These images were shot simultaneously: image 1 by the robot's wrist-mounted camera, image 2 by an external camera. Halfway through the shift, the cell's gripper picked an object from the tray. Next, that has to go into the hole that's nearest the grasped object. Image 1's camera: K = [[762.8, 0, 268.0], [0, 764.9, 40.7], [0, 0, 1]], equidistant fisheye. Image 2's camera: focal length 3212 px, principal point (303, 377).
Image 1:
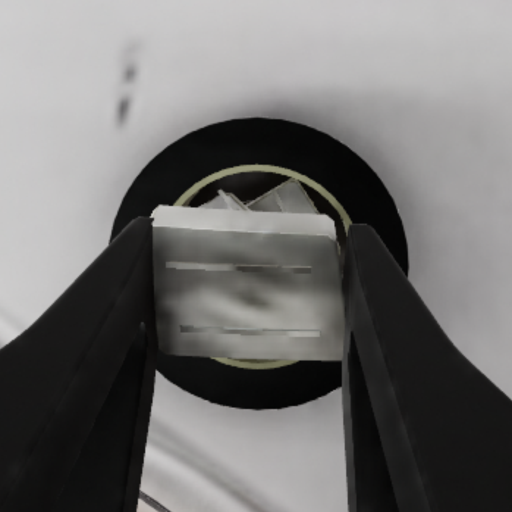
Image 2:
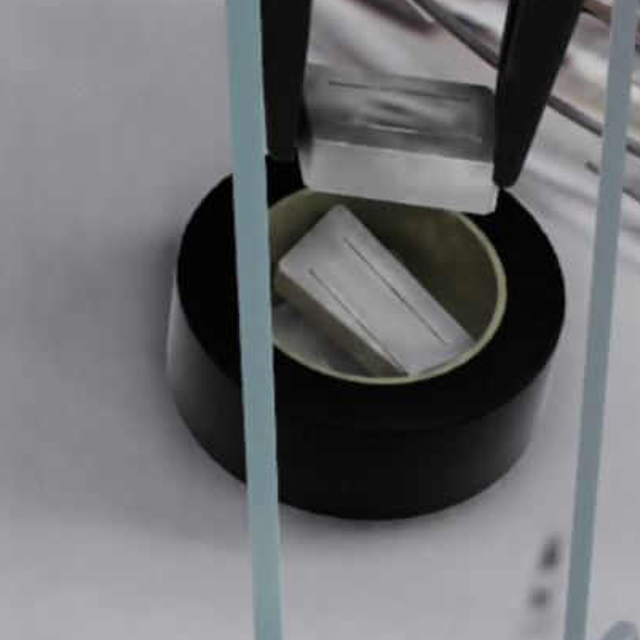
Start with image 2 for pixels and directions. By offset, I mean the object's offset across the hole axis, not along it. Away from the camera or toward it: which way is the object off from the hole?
toward
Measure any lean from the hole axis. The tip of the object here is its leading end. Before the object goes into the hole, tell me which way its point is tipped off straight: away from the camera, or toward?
Toward
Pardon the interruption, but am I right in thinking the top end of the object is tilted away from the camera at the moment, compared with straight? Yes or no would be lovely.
Yes
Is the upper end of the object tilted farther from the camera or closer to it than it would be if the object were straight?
farther
